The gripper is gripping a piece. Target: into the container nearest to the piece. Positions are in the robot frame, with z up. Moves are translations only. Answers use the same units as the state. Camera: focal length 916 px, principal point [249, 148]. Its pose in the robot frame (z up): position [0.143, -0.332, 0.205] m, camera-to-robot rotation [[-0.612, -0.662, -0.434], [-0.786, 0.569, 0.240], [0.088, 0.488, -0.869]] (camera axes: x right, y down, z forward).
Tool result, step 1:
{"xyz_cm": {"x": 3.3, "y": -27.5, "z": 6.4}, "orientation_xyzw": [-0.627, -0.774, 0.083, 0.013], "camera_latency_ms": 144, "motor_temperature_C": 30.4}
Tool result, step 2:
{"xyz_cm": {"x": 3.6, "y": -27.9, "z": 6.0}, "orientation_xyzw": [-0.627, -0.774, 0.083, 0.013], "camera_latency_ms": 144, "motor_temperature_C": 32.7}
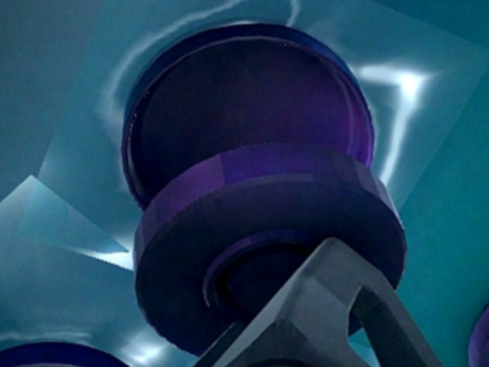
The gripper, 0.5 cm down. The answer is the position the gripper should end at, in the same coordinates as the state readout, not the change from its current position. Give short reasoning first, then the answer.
Now at {"x": 3.6, "y": -27.9, "z": 6.0}
Move by {"x": 0.0, "y": 0.0, "z": -0.5}
x: 3.6 + 0.0 = 3.6
y: -27.9 + 0.0 = -27.9
z: 6.0 - 0.5 = 5.5
Final answer: {"x": 3.6, "y": -27.9, "z": 5.5}
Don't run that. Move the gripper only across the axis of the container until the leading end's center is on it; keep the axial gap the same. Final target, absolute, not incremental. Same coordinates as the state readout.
{"x": 3.6, "y": -27.9, "z": 6.0}
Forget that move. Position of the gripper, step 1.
{"x": 3.3, "y": -27.5, "z": 6.4}
